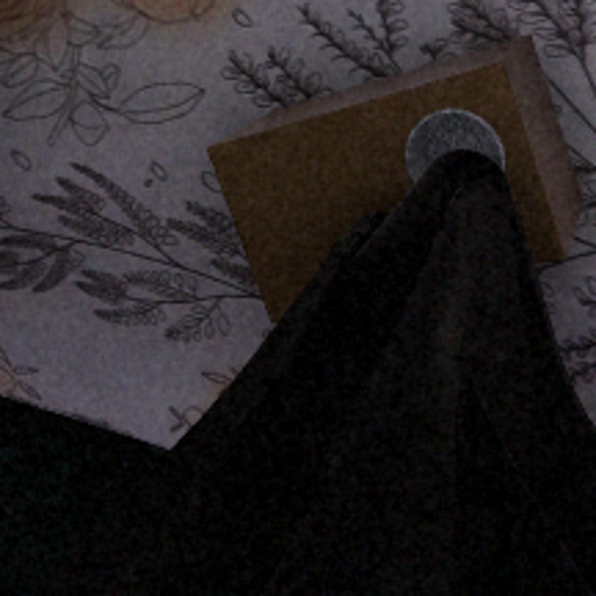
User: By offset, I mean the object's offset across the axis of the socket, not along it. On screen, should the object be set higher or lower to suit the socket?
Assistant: higher
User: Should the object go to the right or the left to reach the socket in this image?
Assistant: The left
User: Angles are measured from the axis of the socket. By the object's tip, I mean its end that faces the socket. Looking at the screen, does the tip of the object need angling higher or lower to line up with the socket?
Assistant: Lower
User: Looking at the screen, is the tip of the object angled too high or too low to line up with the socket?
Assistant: Too high
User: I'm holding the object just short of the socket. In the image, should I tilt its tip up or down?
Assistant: Down
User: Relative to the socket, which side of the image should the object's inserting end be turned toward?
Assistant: Left
